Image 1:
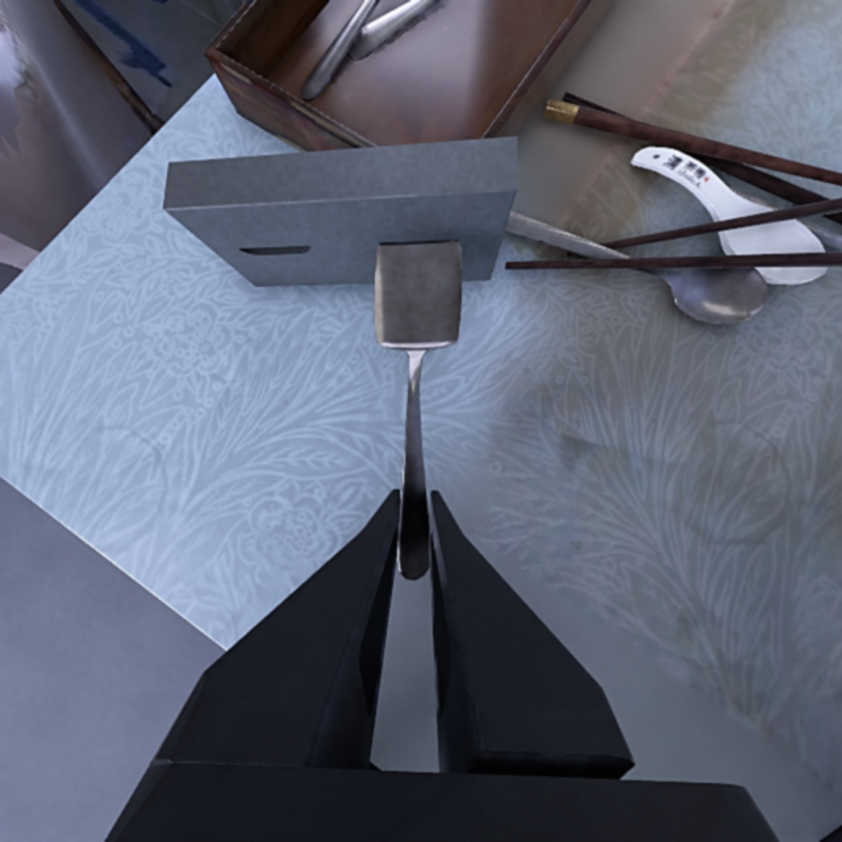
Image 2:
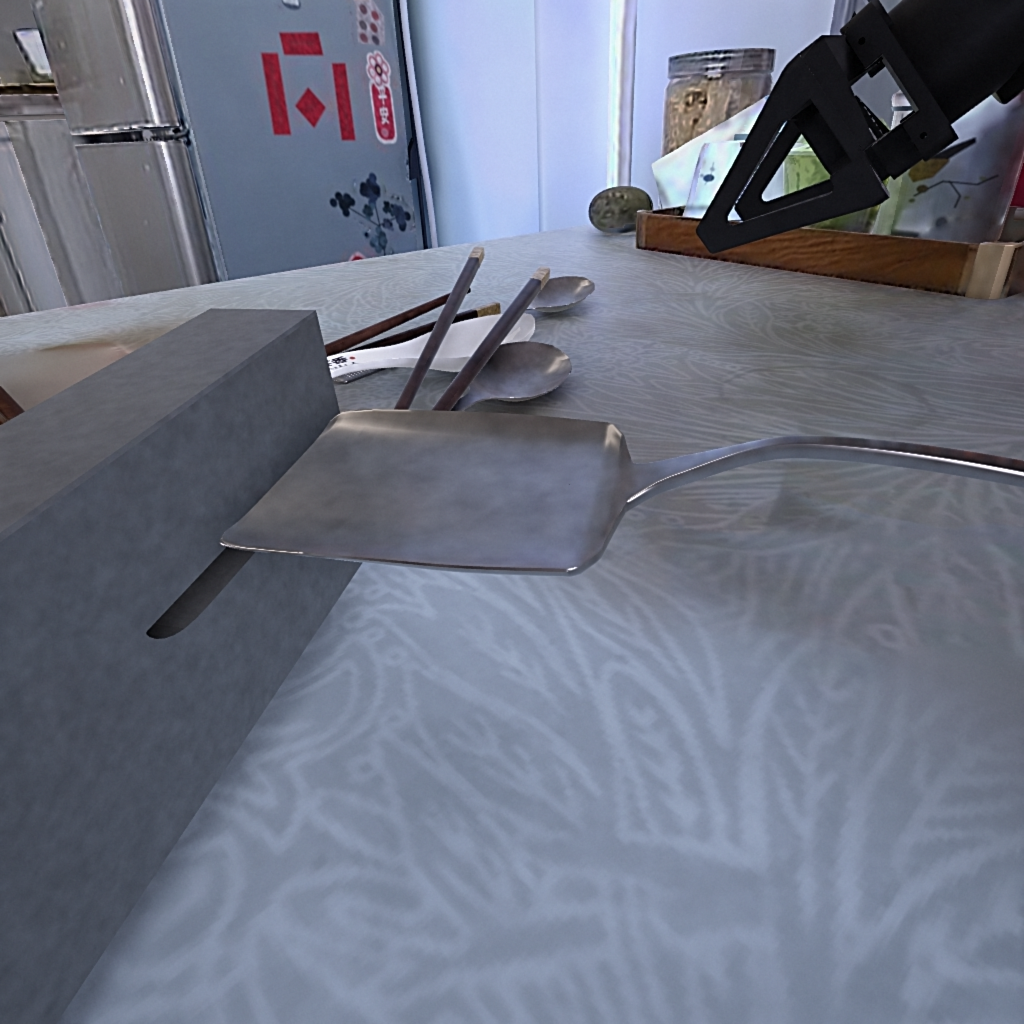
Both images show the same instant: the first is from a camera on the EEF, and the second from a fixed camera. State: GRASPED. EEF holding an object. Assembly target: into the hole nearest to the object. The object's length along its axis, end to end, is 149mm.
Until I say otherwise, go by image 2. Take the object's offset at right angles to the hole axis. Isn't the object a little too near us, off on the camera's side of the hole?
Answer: Yes
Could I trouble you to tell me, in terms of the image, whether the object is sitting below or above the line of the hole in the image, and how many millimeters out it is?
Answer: Above, 13.8 mm
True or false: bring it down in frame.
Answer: True
